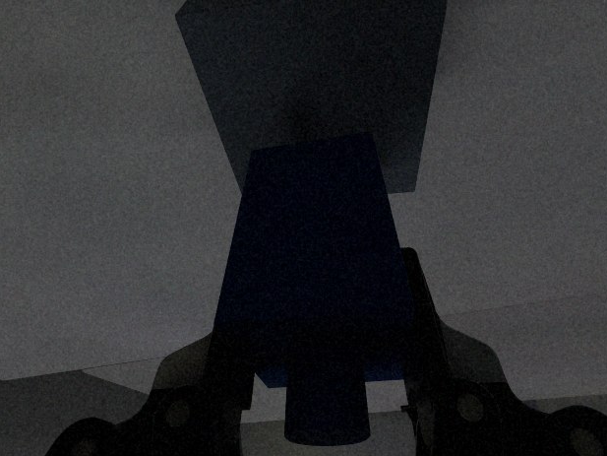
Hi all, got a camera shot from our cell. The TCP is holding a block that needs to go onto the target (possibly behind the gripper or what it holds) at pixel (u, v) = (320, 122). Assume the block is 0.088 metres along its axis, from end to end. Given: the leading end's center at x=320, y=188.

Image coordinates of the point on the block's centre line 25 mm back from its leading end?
x=321, y=232

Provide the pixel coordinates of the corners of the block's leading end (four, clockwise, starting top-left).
x=250, y=150, x=372, y=130, x=376, y=219, x=280, y=231

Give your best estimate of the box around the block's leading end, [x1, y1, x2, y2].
[250, 130, 376, 231]

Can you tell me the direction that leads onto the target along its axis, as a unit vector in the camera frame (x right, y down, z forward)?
[0.00, -0.77, 0.64]

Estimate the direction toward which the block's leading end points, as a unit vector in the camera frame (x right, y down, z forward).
[0.00, -0.74, 0.67]

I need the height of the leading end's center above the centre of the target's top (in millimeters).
25.4

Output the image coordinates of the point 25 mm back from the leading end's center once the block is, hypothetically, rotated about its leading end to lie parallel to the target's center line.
x=321, y=234

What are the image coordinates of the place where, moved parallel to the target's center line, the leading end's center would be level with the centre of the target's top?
x=319, y=150

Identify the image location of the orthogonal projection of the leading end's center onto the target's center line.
x=321, y=159

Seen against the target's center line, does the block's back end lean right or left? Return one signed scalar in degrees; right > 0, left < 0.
0.2

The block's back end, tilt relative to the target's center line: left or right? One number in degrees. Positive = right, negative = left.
0.2

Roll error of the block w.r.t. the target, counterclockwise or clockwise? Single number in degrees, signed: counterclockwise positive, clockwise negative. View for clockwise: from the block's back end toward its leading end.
3.9

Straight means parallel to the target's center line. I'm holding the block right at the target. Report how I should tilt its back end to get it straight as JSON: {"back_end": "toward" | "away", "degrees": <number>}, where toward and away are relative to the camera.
{"back_end": "away", "degrees": 2.6}

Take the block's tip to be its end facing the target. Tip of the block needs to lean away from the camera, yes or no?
No

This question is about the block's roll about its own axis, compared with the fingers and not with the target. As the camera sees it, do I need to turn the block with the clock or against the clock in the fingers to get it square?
with

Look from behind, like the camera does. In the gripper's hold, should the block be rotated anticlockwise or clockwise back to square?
It should be rotated clockwise by 5.1 degrees.

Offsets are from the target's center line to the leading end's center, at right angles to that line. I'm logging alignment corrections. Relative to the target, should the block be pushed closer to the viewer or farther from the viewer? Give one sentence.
It should be pushed closer to the viewer.

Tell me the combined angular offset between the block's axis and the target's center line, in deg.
2.6
